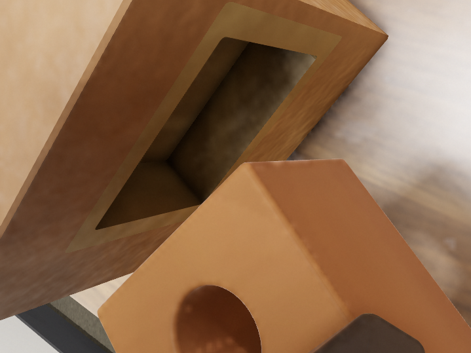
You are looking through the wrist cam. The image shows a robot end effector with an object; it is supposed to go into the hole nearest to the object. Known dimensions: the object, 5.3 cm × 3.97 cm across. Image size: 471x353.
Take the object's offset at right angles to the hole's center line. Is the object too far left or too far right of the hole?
left
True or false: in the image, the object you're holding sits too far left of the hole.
True
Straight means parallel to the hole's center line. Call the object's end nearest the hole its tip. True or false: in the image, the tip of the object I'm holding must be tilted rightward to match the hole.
False
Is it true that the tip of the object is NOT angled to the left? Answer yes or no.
yes
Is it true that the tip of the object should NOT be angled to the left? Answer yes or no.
no
